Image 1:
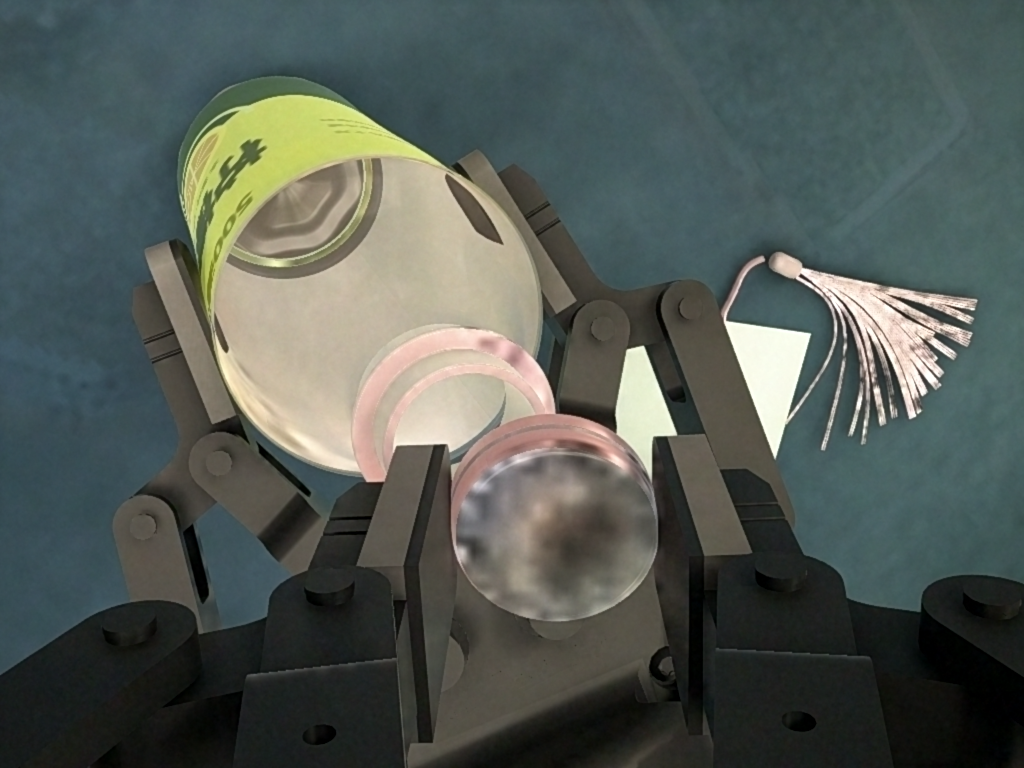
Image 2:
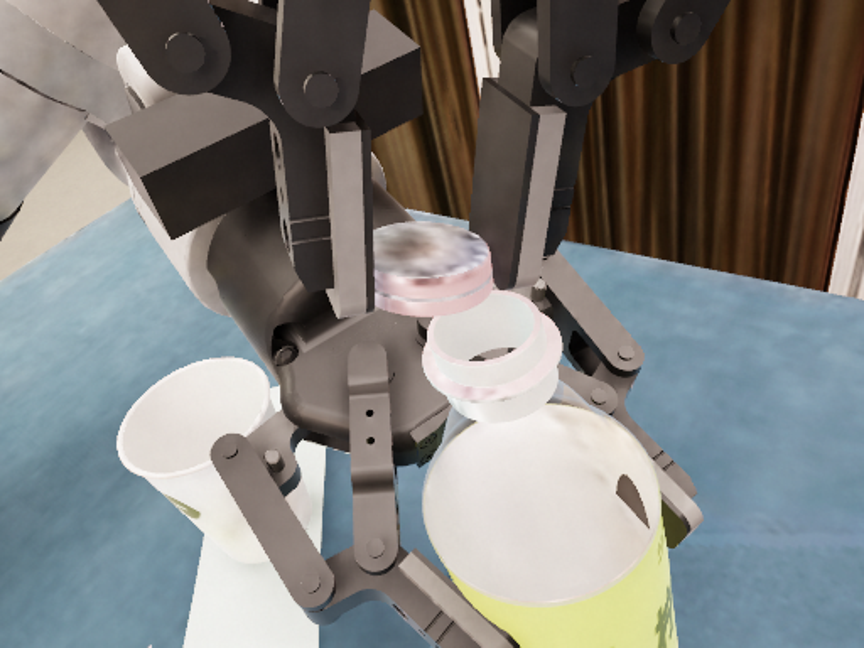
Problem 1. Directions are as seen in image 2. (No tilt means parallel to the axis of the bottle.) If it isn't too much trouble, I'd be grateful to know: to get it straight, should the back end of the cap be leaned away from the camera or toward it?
Toward

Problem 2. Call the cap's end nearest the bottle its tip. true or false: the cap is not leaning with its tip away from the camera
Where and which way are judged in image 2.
true

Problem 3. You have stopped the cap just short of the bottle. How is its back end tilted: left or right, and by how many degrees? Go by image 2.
Right, 14.2°

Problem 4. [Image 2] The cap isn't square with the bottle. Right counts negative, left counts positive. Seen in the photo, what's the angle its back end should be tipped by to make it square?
14.2°

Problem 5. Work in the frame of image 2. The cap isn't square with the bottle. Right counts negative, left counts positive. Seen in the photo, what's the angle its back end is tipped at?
-14.2°

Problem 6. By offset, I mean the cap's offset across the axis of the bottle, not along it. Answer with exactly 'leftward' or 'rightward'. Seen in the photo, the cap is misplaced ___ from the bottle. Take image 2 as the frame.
leftward

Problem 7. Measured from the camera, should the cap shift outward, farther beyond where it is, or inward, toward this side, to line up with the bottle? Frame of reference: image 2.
Inward

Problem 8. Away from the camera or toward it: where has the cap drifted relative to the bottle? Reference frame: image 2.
Away from it
